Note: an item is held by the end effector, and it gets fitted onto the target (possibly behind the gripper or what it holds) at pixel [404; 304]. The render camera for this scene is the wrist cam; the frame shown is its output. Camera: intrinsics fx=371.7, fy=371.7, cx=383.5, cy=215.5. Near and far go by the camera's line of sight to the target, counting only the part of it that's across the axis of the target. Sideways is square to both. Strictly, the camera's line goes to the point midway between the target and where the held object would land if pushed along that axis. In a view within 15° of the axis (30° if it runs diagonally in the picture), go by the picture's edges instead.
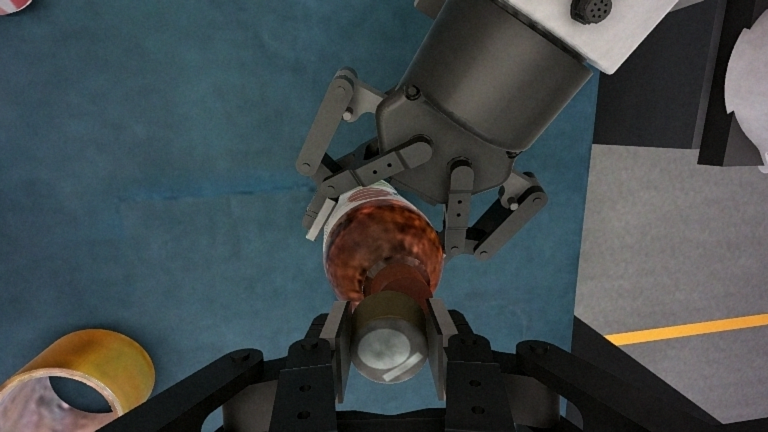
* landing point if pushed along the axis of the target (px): (386, 318)
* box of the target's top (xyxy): [375, 276, 433, 331]
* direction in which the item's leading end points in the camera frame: [-0.01, -0.31, 0.95]
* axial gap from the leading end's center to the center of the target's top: 4.2 mm
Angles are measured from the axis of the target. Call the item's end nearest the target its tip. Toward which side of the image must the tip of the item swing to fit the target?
Left
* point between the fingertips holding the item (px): (388, 328)
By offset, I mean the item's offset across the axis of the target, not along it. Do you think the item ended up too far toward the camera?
No
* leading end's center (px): (388, 323)
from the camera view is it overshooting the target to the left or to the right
to the left
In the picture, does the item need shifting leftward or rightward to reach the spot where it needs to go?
It needs shifting rightward.
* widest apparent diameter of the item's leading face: 75 px
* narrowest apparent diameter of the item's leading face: 64 px
